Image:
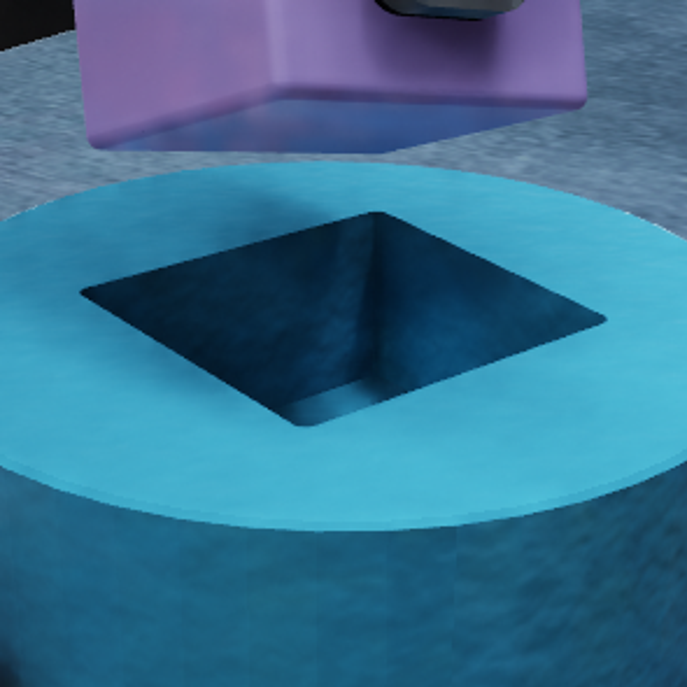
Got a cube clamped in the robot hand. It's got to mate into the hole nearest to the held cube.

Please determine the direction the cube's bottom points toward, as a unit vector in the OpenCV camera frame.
[0.08, 1.00, 0.06]
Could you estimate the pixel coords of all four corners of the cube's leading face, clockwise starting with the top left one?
(83, 151), (277, 97), (593, 109), (383, 155)
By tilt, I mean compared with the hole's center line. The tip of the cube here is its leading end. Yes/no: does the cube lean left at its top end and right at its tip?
yes
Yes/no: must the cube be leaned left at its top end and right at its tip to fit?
no
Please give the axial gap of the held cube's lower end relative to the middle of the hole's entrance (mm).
27.1 mm
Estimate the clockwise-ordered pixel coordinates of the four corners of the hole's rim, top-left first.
(74, 290), (379, 209), (613, 319), (302, 430)
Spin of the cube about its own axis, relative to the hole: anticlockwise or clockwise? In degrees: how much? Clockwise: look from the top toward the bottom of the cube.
Clockwise, 2°
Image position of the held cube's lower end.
(337, 130)
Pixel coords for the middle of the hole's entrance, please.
(345, 305)
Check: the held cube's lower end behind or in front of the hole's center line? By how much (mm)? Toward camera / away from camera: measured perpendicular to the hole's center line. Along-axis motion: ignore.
In front, 0.5 mm
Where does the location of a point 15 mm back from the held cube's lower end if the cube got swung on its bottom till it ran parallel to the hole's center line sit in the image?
(338, 25)
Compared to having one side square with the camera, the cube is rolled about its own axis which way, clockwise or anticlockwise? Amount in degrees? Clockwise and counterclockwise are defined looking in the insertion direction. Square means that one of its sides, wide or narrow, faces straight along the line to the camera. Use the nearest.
Anticlockwise, 35°
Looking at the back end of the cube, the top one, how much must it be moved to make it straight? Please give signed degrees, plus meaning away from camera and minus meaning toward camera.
-26°
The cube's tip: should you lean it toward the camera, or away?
away
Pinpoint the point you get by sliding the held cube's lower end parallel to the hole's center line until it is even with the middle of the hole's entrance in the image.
(337, 306)
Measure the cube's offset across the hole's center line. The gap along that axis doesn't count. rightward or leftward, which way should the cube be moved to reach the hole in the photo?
rightward
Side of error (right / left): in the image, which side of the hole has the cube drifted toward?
Left
